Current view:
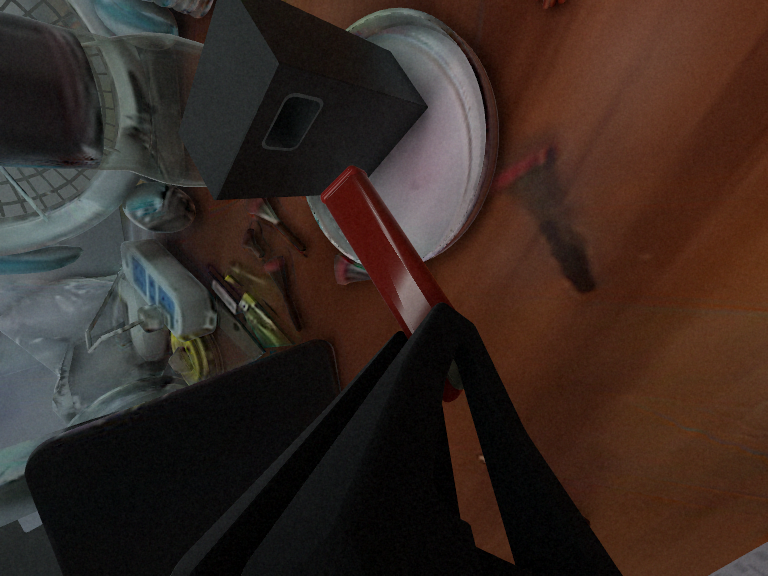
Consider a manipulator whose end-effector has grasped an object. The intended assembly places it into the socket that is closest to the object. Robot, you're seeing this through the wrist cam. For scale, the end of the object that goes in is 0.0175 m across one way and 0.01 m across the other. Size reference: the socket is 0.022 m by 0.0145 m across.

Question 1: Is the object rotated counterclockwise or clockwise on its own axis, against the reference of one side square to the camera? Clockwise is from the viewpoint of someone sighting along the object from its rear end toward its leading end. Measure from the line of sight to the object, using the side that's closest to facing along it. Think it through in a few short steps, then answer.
Across its leading end, its midline runs from (324, 197) to (357, 164)
Square to the camera, that would run from (320, 195) to (360, 168)
So it's rolled about 21° counterclockwise
Answer: counterclockwise
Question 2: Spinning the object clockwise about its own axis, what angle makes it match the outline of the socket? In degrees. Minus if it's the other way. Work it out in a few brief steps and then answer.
Across its leading end, its midline runs from (324, 197) to (357, 164)
Matched to the socket, that would run from (328, 198) to (353, 163)
So it's rolled about 16° clockwise
Answer: -16
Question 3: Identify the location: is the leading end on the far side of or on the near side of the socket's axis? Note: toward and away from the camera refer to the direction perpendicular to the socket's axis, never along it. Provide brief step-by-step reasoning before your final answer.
Leading end at (340, 181), socket at (292, 124)
Gap along the axis ≈ 25.6 mm
Pushed straight in, it lands at (306, 125)
Its miss has a component of 7.8 px to the far side
Scale that way ≈ 1.87 px/mm
Offset = 7.8 / 1.87 = 4.2 mm
Answer: far side
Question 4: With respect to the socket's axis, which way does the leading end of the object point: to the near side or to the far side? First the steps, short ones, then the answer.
If it were straight, the object would be seen about 63° from end-on
It's seen about 60° from end-on
Its rear end leans 63 - 60 = 3° to the near side, so its leading end points to the far side
Answer: far side
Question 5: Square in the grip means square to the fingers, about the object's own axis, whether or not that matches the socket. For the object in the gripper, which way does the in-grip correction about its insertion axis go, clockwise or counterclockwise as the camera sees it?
counterclockwise
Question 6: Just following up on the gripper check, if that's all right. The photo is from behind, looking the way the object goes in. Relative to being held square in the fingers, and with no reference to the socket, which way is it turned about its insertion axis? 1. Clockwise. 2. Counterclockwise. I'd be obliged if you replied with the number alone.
1
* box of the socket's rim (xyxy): [262, 94, 323, 148]
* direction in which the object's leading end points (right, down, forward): [-0.52, -0.83, 0.20]
